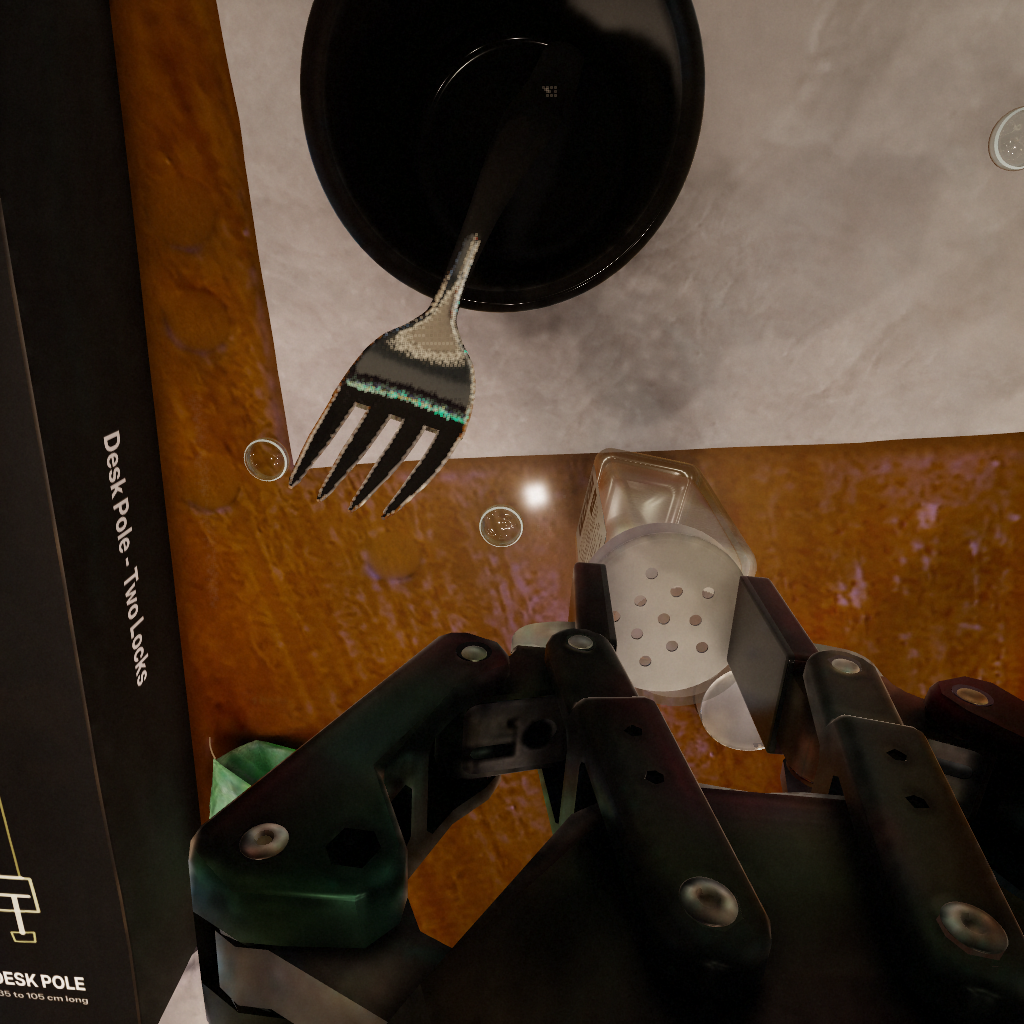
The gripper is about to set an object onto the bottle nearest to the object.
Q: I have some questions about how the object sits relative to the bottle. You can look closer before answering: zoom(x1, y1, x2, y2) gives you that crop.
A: zoom(340, 360, 780, 800)
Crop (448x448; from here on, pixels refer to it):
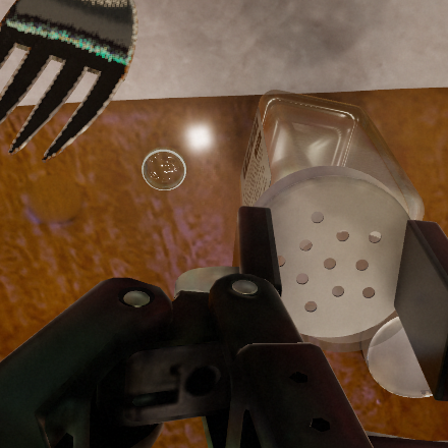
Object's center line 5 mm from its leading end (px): [328, 253]

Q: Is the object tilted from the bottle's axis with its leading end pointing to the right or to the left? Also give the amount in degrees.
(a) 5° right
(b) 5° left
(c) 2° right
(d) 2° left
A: d

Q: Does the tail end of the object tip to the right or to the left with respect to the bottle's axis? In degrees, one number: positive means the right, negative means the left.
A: 2

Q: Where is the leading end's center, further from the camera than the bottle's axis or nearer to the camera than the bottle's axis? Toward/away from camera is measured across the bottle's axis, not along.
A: Nearer
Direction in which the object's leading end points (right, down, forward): [0.05, -0.27, 0.96]
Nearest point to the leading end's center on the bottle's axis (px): [347, 295]

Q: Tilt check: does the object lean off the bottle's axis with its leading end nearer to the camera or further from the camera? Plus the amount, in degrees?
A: 5° further

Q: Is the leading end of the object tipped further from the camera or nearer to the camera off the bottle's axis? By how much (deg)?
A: 5° further
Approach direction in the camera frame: [0.05, -0.35, 0.93]
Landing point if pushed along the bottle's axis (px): [323, 239]
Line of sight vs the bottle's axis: 32°
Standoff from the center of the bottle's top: 3 mm
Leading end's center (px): [325, 245]
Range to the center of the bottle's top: 19.2 cm
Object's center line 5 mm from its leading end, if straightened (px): [328, 255]

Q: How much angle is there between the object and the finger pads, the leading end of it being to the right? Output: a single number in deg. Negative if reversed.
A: 0
